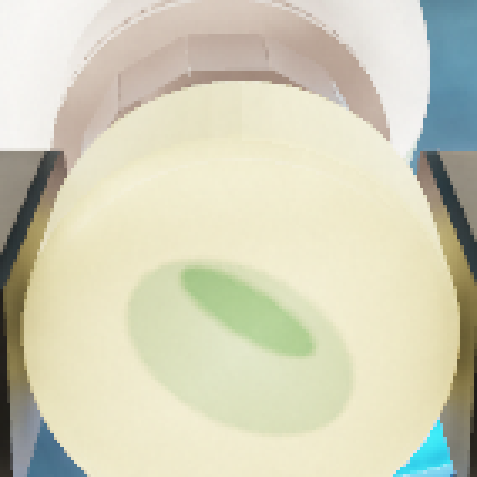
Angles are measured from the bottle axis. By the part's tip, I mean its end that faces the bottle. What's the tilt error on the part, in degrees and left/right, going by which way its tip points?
4° right
